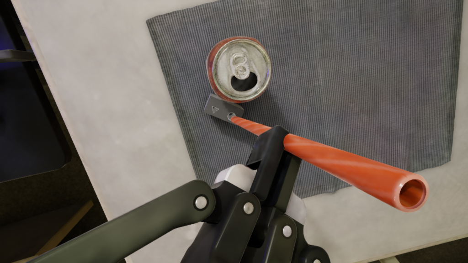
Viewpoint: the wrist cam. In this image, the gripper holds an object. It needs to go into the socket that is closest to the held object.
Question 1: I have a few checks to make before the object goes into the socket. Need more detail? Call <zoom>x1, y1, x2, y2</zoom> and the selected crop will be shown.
<zoom>190, 70, 290, 170</zoom>
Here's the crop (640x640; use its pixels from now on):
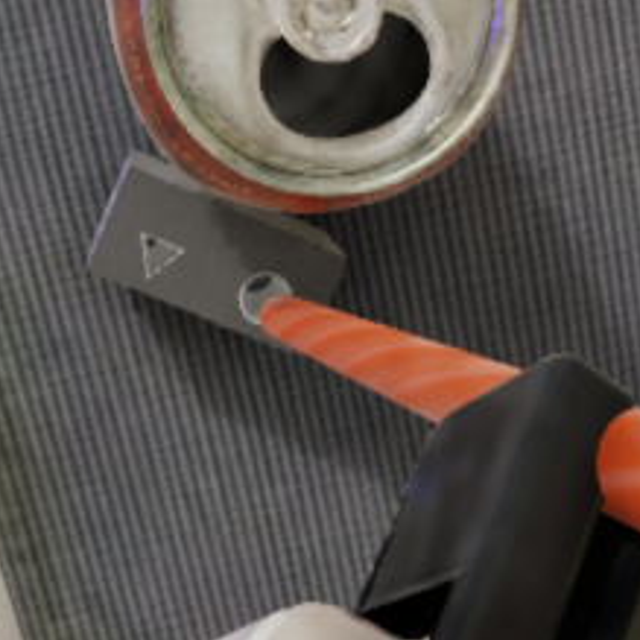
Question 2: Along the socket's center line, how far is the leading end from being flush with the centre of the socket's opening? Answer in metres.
Hard to tell from nearly end-on: probably 0.0150 to 0.0450 m. A side view would settle it.
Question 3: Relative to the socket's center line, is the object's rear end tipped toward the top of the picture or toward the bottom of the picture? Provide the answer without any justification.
up
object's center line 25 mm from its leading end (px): (305, 326)
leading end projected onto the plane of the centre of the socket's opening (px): (270, 292)
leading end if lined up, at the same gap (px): (276, 324)
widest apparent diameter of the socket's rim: 48 px
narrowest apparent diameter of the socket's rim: 47 px
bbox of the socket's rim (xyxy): [241, 275, 289, 322]
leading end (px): (281, 316)
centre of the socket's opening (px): (265, 299)
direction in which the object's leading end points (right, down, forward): [-0.16, -0.12, 0.98]
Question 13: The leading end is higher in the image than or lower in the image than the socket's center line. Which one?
higher
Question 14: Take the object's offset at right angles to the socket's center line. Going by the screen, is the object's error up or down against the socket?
The error is up on the screen.
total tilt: 9°
